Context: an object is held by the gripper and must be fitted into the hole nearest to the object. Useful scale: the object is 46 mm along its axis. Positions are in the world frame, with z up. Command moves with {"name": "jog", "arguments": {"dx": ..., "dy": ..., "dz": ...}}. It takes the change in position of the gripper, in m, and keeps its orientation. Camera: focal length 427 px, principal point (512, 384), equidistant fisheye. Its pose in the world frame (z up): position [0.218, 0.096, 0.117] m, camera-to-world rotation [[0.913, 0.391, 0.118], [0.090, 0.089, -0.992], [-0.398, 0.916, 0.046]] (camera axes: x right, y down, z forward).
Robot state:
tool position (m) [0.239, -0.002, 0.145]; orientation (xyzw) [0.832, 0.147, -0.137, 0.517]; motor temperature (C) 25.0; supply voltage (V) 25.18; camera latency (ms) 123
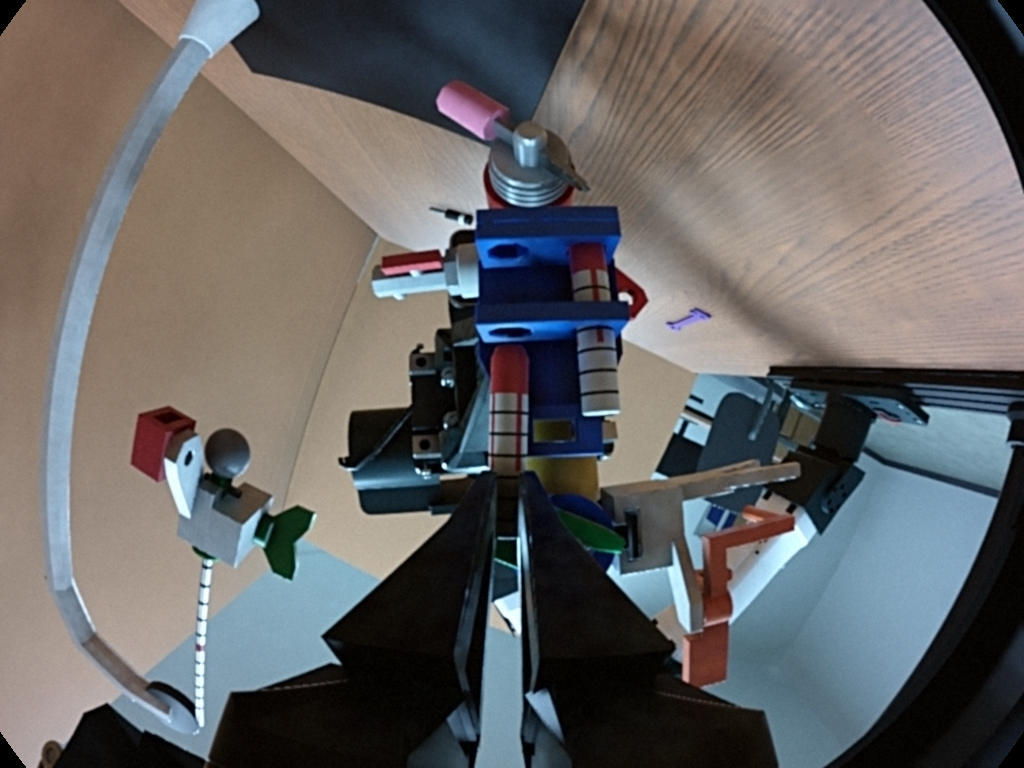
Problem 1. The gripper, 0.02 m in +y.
{"name": "jog", "arguments": {"dx": 0.000, "dy": 0.020, "dz": 0.000}}
